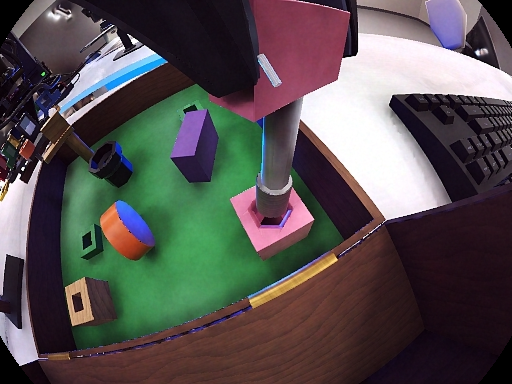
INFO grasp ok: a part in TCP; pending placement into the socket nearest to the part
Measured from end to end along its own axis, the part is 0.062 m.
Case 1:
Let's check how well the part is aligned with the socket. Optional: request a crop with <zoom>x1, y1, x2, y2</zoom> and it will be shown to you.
<zoom>190, 80, 390, 280</zoom>
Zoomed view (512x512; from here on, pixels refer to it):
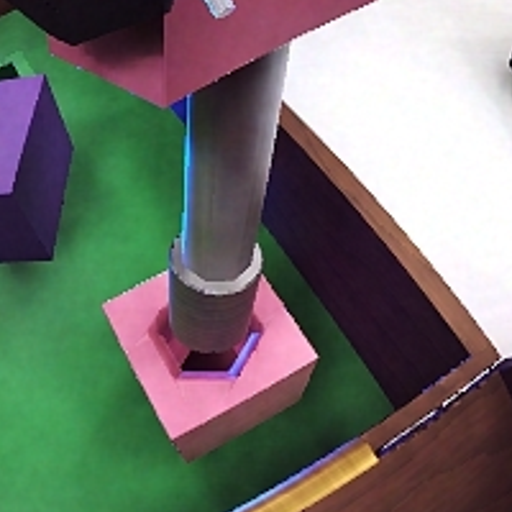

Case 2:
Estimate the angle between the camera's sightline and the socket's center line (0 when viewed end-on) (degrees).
23

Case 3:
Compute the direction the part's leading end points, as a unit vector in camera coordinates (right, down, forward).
[0.00, 0.60, 0.80]

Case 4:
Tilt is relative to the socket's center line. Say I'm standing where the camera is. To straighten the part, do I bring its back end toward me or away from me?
Toward

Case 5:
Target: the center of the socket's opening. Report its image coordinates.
(205, 330)

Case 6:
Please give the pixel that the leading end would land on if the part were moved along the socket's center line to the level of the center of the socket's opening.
(212, 342)

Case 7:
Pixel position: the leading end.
(209, 319)

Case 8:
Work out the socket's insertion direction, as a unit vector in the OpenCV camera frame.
[0.12, 0.46, 0.88]

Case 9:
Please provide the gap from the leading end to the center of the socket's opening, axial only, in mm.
8.8

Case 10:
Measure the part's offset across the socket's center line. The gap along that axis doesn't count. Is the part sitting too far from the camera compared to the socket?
No

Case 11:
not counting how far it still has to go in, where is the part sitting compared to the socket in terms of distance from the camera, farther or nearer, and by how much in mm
nearer, 2.2 mm

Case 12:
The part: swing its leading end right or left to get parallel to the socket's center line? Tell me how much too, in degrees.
8 degrees right

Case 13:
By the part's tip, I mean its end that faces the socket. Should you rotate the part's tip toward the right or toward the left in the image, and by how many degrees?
Toward the right, 8°
